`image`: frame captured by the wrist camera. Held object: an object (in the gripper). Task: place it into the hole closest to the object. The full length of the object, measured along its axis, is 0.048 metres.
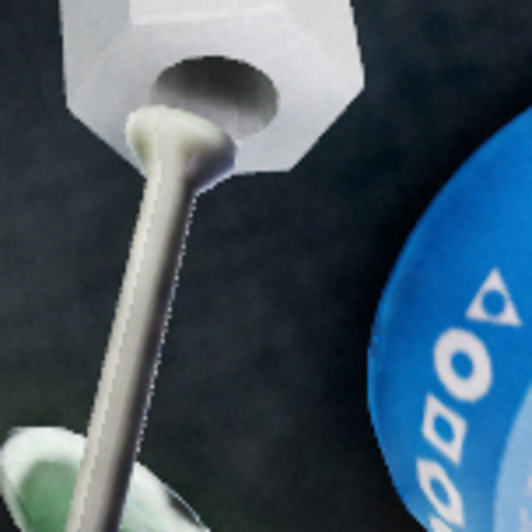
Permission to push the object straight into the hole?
No. Tilt the object's rear end 20° to the right and 16° toward the viewer, pivoting on its leading end. Move the object 2.1 mm to the right. Then guide it straight in.
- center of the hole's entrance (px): (214, 99)
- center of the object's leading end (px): (185, 131)
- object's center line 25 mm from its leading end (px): (84, 506)
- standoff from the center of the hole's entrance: 2.4 mm
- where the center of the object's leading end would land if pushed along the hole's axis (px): (182, 103)
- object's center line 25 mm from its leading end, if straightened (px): (221, 480)
